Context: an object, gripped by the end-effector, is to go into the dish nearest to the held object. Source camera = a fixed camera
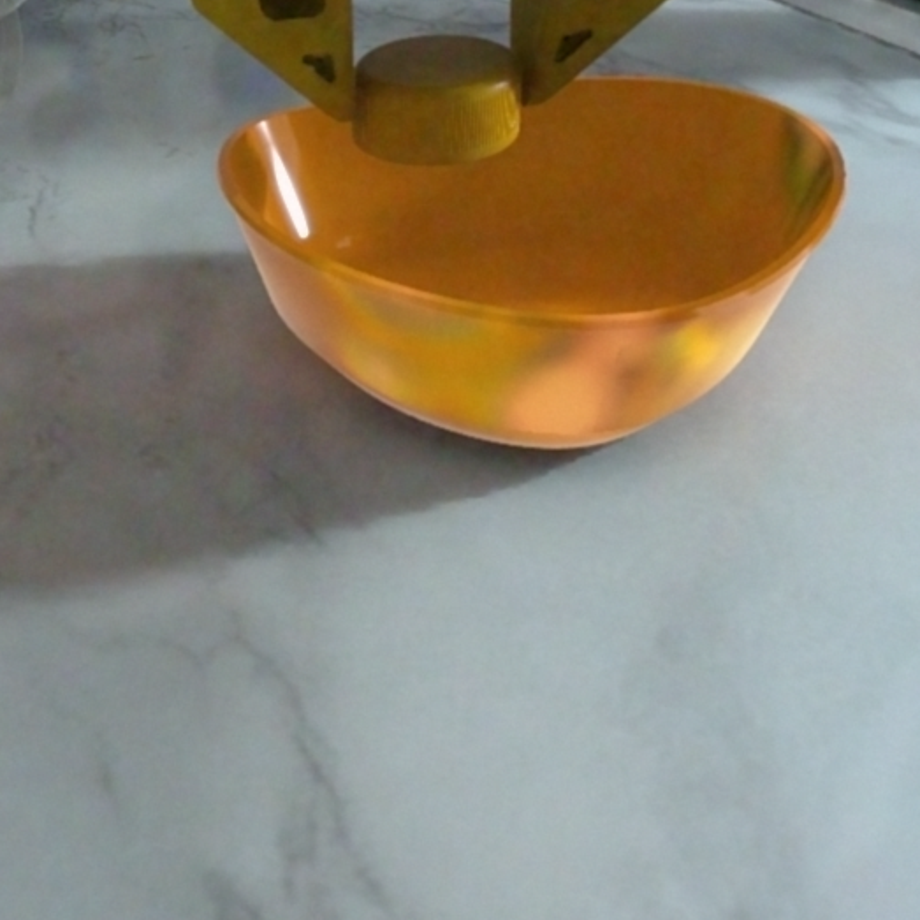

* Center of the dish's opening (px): (518, 167)
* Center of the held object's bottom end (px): (434, 131)
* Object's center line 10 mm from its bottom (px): (435, 73)
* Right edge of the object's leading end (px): (518, 130)
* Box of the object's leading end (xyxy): [351, 99, 518, 166]
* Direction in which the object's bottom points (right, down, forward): [0.07, 0.69, 0.72]
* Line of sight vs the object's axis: 68.4 deg
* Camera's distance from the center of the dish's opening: 20.7 cm
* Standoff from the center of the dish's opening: 2 mm
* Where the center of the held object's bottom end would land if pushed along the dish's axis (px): (433, 143)
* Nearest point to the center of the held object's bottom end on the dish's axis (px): (519, 154)
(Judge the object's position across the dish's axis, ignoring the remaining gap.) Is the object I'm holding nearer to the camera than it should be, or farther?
It's farther than it should be.
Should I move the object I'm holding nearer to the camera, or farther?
I should move it nearer.
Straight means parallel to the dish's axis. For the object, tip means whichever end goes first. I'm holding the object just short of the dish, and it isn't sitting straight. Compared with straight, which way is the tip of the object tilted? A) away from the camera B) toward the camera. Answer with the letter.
A
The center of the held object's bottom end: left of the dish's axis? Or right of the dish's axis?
Left
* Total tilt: 3.2 deg
